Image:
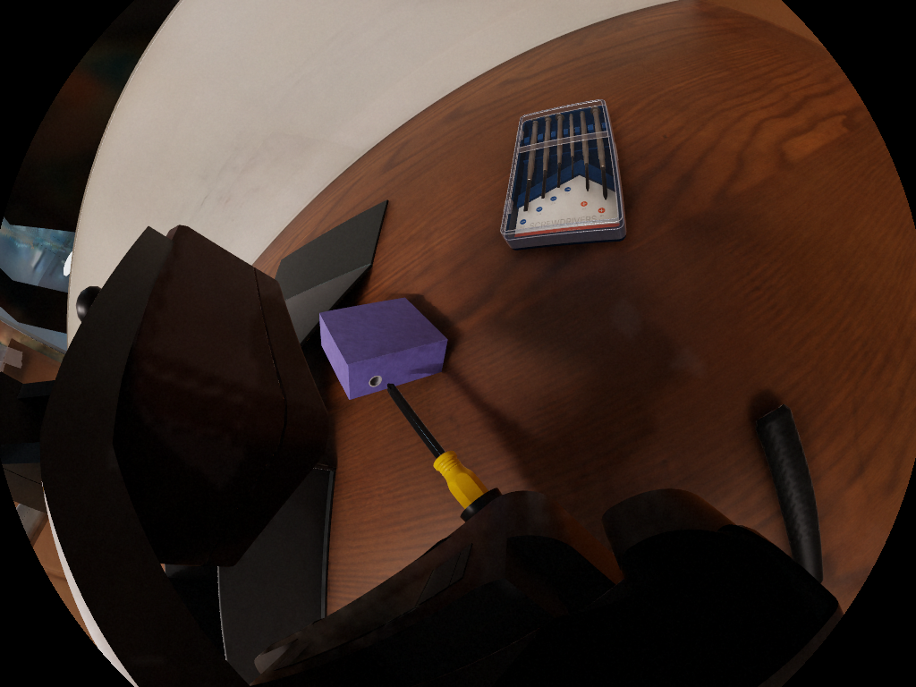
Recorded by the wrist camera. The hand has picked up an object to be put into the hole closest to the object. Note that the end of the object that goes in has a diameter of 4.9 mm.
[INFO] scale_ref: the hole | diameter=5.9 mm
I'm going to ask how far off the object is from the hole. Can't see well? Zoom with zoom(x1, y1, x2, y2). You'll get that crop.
zoom(340, 330, 440, 430)
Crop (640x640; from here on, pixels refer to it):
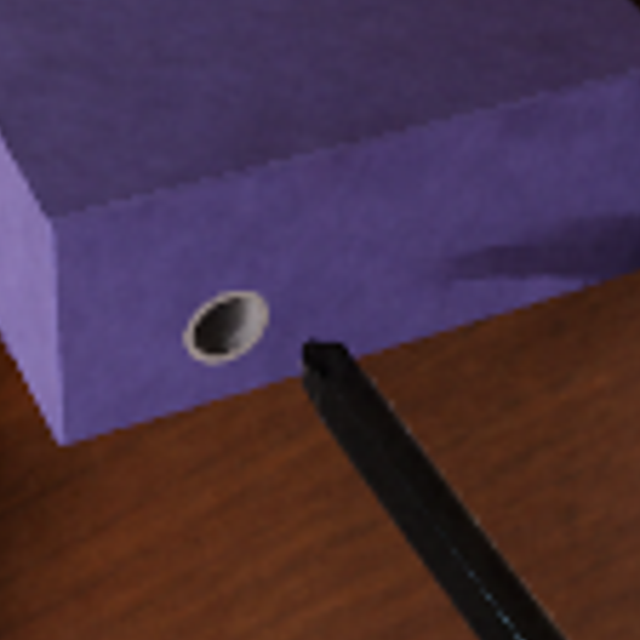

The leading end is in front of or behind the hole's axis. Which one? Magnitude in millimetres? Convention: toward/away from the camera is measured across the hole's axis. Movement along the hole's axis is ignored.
3 mm in front

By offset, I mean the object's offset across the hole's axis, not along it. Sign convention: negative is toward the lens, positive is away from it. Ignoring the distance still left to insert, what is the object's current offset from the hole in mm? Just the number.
-3

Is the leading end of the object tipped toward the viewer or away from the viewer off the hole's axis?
toward

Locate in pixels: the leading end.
x=307, y=345

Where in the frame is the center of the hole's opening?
x=227, y=327

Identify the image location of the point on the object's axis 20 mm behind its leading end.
x=441, y=529

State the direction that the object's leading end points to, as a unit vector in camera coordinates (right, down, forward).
[-0.59, -0.57, 0.58]

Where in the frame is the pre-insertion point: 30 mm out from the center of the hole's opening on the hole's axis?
x=406, y=594

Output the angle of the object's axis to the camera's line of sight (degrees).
52

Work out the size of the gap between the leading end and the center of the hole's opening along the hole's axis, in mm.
9

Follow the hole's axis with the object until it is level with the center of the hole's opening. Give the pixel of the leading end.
x=259, y=274

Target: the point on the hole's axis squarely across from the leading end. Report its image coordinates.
x=274, y=399

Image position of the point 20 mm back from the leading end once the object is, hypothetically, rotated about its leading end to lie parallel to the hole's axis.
x=435, y=526
